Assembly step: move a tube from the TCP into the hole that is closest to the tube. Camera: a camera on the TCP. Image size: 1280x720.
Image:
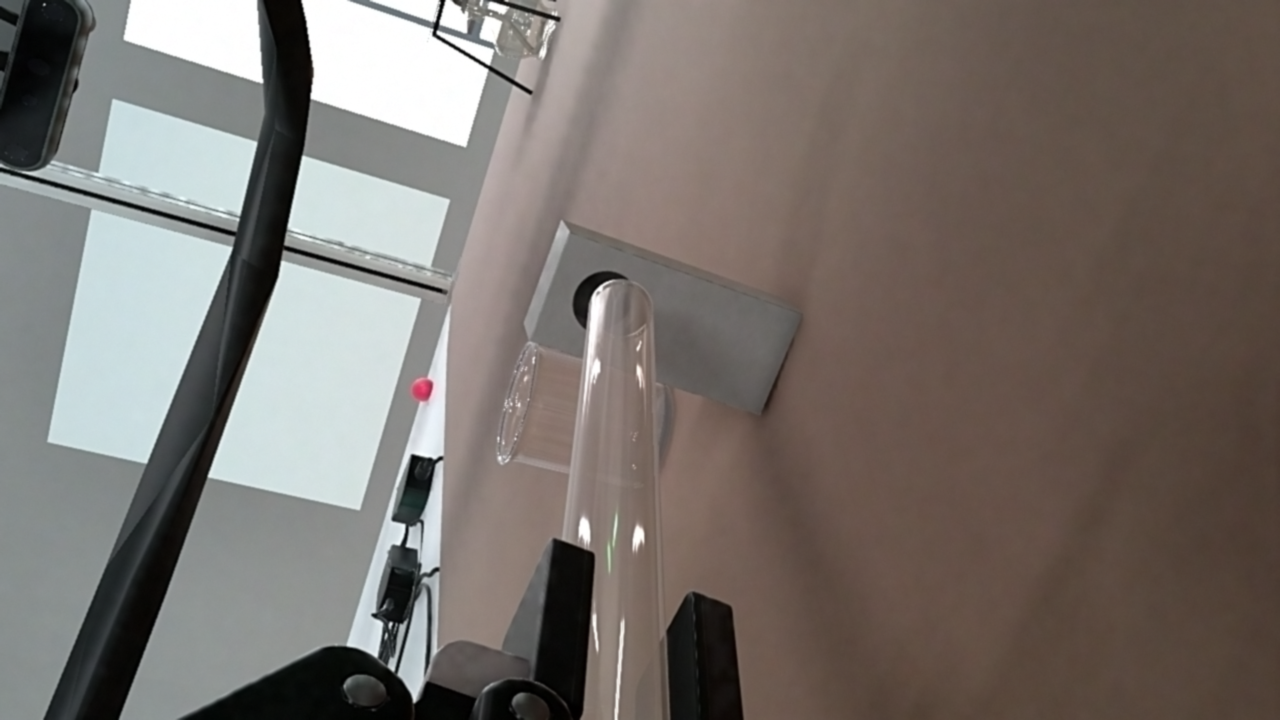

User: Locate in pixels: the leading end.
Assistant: (621, 309)

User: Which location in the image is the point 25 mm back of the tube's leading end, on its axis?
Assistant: (619, 342)

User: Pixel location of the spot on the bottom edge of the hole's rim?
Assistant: (605, 335)

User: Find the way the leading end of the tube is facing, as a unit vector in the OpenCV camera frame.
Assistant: [0.00, -0.39, 0.92]

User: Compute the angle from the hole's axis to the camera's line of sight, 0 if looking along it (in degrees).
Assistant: 17

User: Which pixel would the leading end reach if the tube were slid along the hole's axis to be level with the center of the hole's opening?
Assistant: (616, 301)

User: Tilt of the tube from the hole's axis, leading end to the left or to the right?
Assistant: Right

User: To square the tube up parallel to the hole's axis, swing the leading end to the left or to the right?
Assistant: Left

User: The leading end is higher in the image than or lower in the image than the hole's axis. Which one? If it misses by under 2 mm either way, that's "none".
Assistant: none

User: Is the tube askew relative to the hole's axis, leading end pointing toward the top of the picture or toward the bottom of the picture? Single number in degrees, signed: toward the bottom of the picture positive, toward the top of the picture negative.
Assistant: -5

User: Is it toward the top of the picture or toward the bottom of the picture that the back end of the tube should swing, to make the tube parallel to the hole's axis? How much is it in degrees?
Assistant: 5° up

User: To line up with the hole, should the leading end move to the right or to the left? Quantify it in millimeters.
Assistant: 3.1 mm left

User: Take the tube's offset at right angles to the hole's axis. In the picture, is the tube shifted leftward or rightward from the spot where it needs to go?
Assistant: It's shifted rightward.
